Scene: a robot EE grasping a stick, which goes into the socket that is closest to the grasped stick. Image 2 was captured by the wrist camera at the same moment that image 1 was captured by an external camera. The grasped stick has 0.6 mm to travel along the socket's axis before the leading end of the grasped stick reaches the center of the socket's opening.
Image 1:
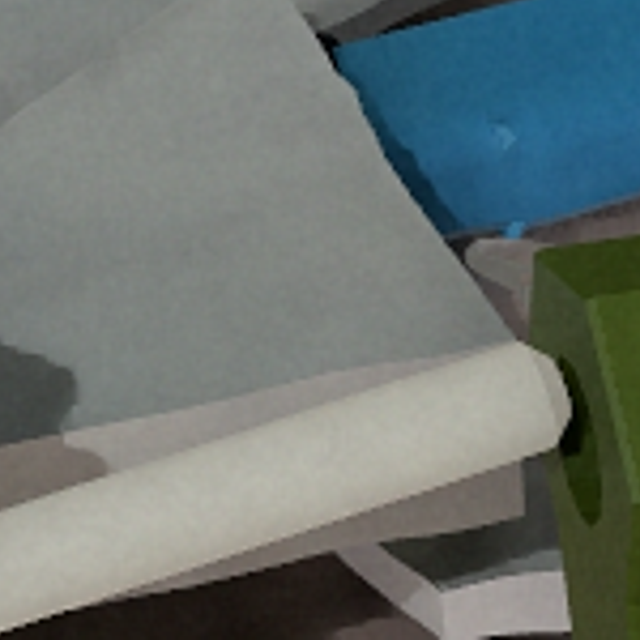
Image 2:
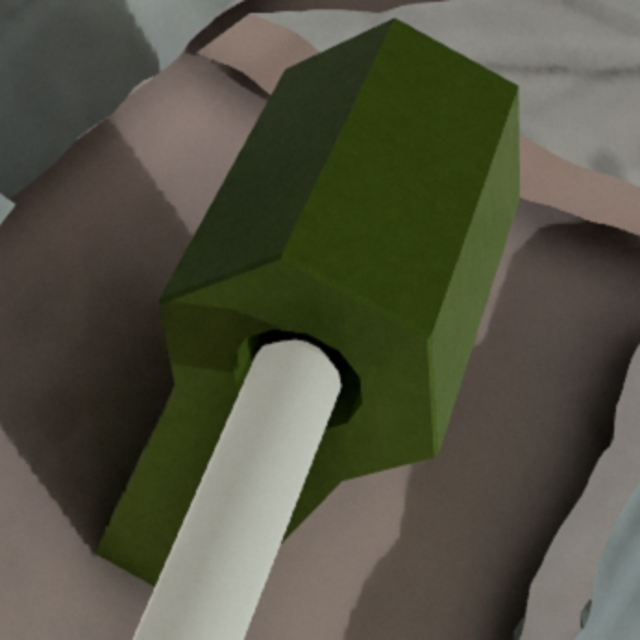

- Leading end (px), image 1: (558, 386)
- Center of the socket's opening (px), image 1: (576, 441)
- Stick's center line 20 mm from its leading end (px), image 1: (262, 484)
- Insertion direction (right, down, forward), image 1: [0.99, -0.13, 0.07]
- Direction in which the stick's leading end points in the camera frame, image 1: [0.95, -0.29, 0.09]
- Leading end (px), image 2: (304, 356)
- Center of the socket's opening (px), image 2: (296, 381)
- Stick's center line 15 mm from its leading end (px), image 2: (238, 516)
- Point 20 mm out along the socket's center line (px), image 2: (214, 573)
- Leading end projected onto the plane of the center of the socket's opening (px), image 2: (306, 351)
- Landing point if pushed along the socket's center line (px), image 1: (567, 385)

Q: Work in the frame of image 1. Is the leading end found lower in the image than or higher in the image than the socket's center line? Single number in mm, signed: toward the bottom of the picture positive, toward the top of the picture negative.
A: -4

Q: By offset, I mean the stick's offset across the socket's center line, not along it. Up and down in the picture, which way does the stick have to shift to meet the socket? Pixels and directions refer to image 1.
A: Down

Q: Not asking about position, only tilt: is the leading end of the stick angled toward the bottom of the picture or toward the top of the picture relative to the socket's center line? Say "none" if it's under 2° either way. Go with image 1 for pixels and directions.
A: Up

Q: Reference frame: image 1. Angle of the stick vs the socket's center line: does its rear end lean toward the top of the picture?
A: No
